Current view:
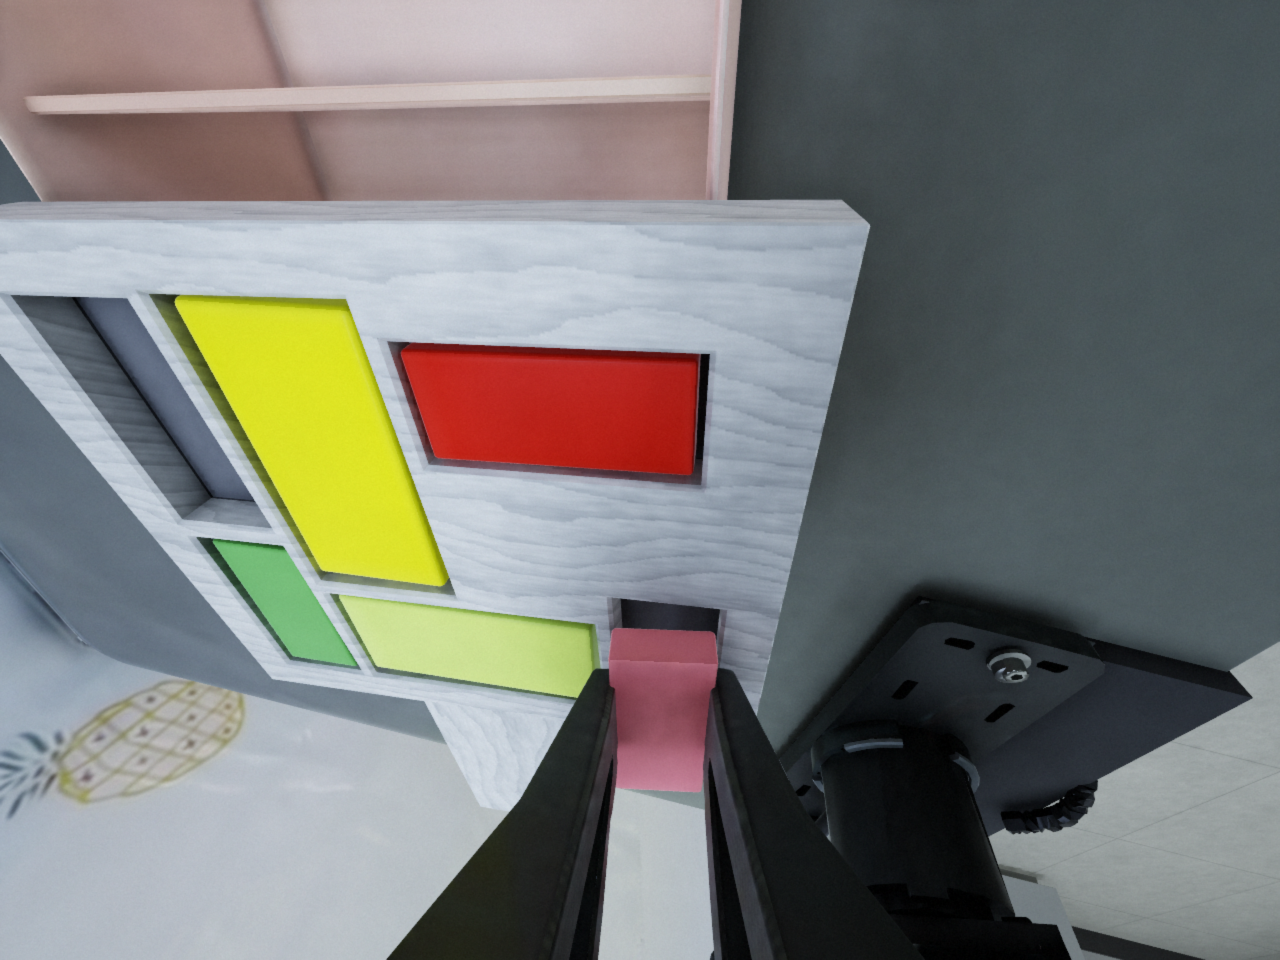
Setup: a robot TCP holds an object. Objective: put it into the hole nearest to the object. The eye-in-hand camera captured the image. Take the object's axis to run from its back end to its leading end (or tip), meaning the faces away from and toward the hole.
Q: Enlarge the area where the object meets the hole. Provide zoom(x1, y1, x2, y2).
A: zoom(540, 520, 830, 810)
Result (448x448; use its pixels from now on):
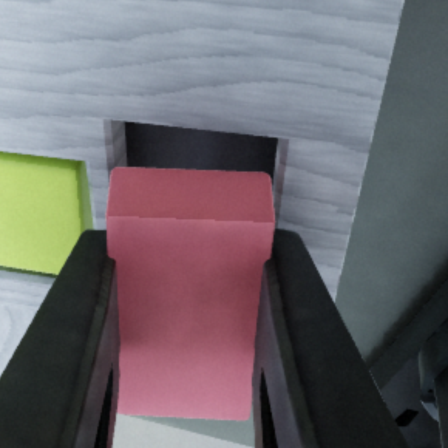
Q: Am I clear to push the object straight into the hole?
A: Not yet. Tilt the object's back end 6° left and 5° to the far side, pivoting on its leading end. Then guide it straight in.
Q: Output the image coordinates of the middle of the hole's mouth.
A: x=192, y=237
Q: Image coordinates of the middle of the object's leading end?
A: x=186, y=277
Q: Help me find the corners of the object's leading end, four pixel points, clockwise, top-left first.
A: x=111, y=163, x=270, y=169, x=247, y=369, x=119, y=363
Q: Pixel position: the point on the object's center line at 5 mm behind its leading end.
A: x=186, y=312
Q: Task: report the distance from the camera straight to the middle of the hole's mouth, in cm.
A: 11.5 cm
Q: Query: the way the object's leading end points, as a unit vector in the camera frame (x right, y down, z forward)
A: [0.05, -0.53, 0.85]
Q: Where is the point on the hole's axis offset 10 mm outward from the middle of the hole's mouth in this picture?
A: x=184, y=306
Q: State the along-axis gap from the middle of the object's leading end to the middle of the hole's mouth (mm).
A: 6
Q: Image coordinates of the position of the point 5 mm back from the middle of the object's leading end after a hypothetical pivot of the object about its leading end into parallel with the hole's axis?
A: x=181, y=314
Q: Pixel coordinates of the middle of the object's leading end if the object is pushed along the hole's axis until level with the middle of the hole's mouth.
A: x=191, y=236
